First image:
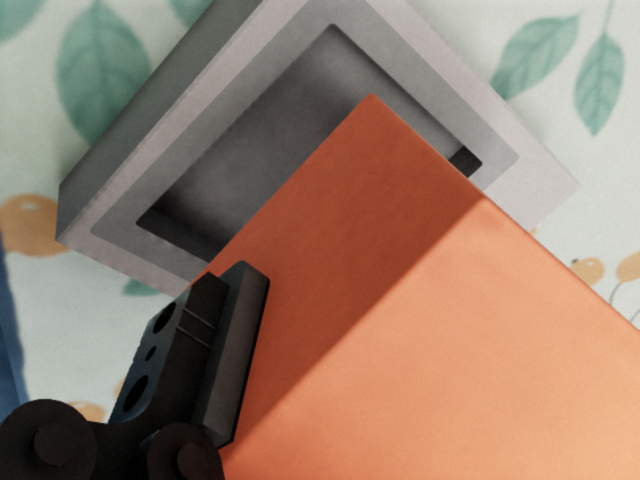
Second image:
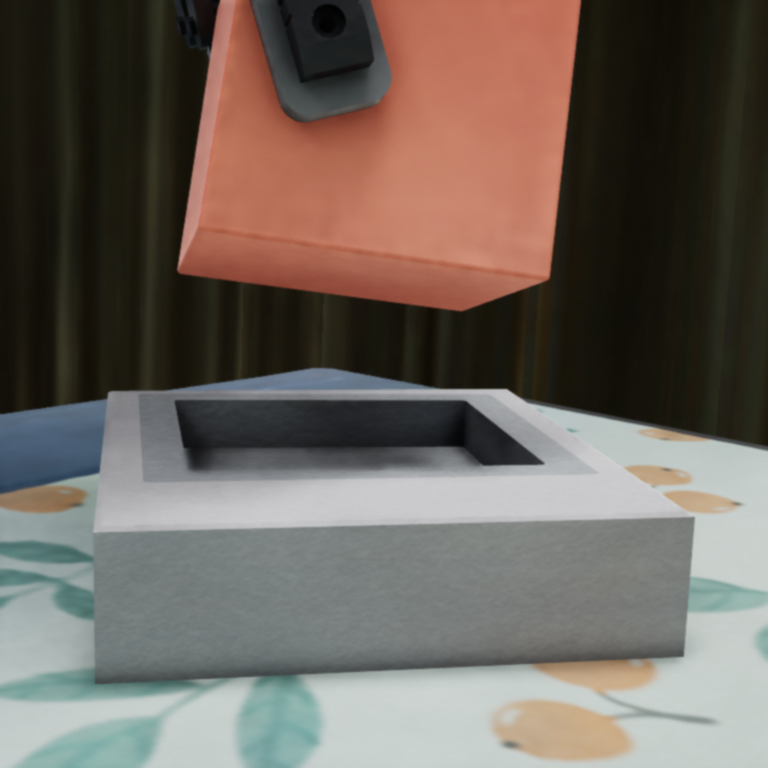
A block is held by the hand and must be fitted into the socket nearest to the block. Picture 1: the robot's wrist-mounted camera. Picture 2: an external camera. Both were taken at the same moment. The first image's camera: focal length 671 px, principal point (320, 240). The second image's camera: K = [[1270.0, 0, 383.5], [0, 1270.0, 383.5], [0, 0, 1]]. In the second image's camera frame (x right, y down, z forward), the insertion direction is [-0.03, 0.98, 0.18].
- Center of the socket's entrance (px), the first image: (317, 192)
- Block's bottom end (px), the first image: (360, 281)
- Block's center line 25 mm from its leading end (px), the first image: (386, 335)
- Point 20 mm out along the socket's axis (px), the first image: (336, 234)
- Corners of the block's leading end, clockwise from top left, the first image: (361, 82), (546, 251), (360, 436), (161, 313)
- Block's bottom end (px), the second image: (346, 277)
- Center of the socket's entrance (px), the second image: (343, 429)
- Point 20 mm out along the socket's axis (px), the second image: (345, 344)
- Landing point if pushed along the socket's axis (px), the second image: (342, 432)
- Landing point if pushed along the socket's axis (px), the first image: (324, 200)

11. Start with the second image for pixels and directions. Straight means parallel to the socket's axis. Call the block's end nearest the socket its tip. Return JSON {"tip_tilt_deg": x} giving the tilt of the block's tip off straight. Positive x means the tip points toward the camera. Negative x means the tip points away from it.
{"tip_tilt_deg": 14}

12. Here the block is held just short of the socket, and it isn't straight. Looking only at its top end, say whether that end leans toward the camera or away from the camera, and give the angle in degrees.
Away from the camera, 14°

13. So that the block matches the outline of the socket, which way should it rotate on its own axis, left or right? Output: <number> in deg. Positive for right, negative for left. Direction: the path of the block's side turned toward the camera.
0

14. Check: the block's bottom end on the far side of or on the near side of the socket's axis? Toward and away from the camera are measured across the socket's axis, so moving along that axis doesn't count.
Near side

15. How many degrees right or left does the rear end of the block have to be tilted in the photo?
5° left.

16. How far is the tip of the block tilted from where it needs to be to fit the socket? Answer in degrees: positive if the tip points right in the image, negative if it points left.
-5°

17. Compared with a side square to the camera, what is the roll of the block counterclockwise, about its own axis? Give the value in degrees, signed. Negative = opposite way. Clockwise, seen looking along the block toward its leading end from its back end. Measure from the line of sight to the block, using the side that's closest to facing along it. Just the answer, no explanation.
10
